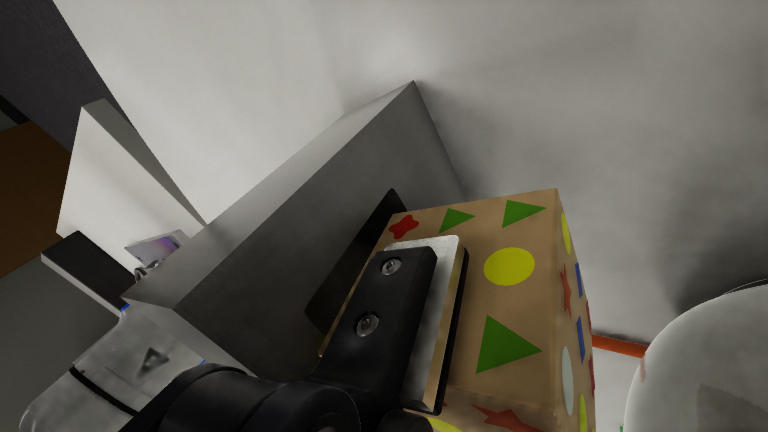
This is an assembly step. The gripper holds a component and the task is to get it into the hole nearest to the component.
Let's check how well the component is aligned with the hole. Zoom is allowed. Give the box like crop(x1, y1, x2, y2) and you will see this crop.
crop(200, 2, 630, 432)
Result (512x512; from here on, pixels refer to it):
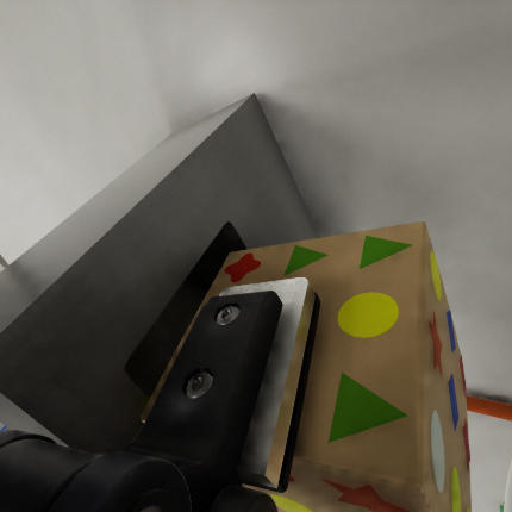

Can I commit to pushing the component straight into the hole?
No. Turn the component 2.3° clockwise, as seen from its rear end. Shift the component 8.7 mm toward the top of the picture. Then push it straight in.

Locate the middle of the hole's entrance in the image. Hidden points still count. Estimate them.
(234, 347)

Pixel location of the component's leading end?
(236, 377)

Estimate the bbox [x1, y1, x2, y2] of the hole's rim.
[120, 217, 297, 492]

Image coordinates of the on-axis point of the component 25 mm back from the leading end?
(315, 386)

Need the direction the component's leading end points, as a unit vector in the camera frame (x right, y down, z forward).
[-0.77, 0.13, 0.62]

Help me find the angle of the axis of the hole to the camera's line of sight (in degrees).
52.5

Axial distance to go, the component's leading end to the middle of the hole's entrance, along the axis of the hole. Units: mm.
1.9 mm

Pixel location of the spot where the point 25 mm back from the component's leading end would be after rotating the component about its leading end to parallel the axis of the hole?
(314, 387)

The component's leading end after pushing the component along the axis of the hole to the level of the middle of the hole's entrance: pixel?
(231, 377)
